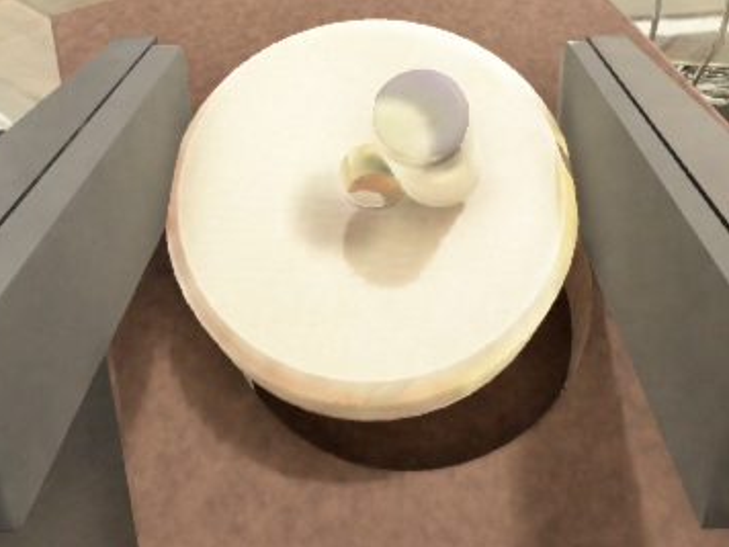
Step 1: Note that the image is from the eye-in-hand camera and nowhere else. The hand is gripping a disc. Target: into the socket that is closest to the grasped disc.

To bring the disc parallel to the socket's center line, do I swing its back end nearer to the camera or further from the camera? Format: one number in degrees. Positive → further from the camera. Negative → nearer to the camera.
7
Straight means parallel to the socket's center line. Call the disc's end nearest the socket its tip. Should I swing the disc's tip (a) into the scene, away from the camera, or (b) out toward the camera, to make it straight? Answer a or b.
b
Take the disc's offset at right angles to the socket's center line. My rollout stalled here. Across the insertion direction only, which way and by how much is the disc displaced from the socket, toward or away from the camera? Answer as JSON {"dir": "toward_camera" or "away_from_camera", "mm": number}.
{"dir": "away_from_camera", "mm": 3.0}
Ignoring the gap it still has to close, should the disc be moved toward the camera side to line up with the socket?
Yes
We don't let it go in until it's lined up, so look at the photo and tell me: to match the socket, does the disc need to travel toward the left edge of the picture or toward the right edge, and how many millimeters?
Toward the right edge, 3.6 mm
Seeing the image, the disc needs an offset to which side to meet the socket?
The right
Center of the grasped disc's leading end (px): (375, 221)
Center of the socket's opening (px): (408, 265)
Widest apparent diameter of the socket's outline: 368 px
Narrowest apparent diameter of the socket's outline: 350 px
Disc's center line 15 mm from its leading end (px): (372, 161)
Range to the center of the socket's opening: 8.5 cm
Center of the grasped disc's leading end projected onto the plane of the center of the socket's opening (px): (376, 243)
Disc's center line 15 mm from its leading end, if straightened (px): (369, 145)
